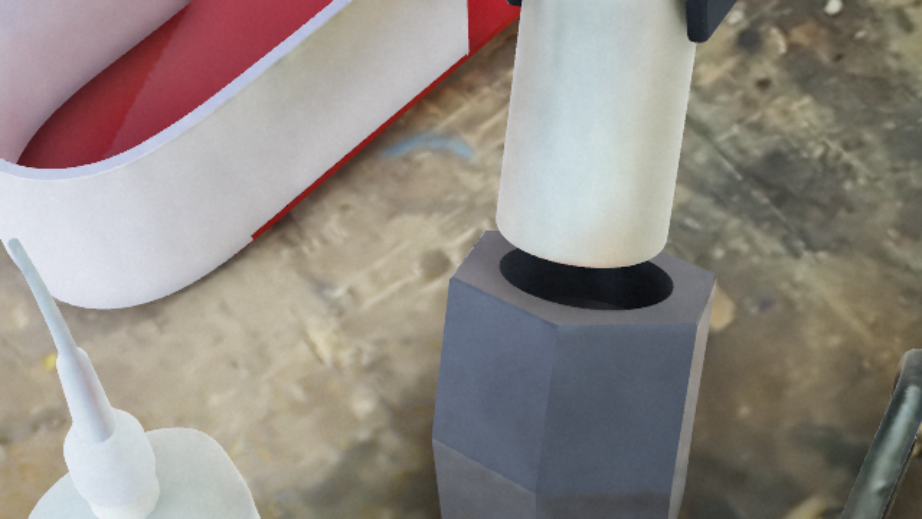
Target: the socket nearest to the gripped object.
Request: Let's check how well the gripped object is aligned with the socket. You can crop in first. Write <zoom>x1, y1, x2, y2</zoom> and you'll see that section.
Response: <zoom>320, 0, 810, 490</zoom>
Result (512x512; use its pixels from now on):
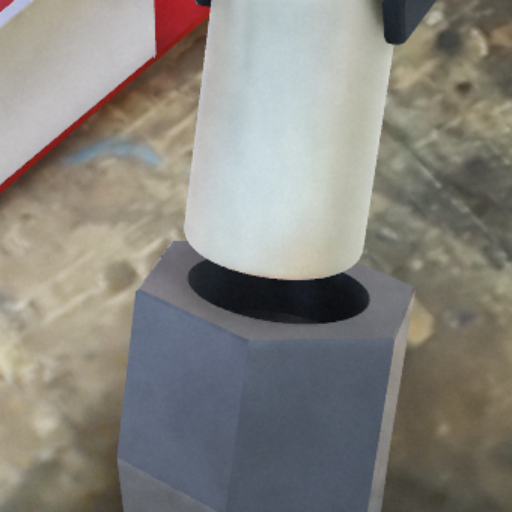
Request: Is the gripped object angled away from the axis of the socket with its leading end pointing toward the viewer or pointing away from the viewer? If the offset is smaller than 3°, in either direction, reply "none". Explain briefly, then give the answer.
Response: Leading end at (272, 248)
30 mm back along its center line: (293, 93)
If it were straight, that would be at (293, 92)
The difference has a component of 0.9 px toward the viewer
At about 1.59 px/mm, that's 0.9 / 1.59 = 0.6 mm
Its back end leans asin(0.6 / 30) = 1° that way, so its leading end points away from the viewer
=> none
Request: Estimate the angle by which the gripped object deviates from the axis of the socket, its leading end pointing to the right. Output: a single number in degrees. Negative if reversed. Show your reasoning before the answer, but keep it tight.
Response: Leading end at (272, 248)
30 mm back along its center line: (293, 93)
If it were straight, that would be at (293, 92)
The difference has a component of 0.0 px to the right
At about 5.61 px/mm, that's 0.0 / 5.61 = 0.0 mm
Its back end leans asin(0.0 / 30) = 0° that way
=> 0
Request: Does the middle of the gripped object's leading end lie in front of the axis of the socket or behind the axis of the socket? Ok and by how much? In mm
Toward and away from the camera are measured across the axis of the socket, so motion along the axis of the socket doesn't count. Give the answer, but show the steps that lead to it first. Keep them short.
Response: Leading end at (272, 248), socket at (278, 287)
Gap along the axis ≈ 7.2 mm
Pushed straight in, it lands at (267, 284)
Its miss has a component of 1.4 px away from the viewer
Scale that way ≈ 1.98 px/mm
Offset = 1.4 / 1.98 = 0.7 mm
=> 0.7 mm behind
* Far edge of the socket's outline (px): (282, 255)
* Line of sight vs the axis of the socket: 69°
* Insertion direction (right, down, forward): [-0.11, 0.92, 0.37]
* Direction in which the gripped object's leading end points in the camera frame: [-0.10, 0.92, 0.38]
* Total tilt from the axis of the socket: 1°
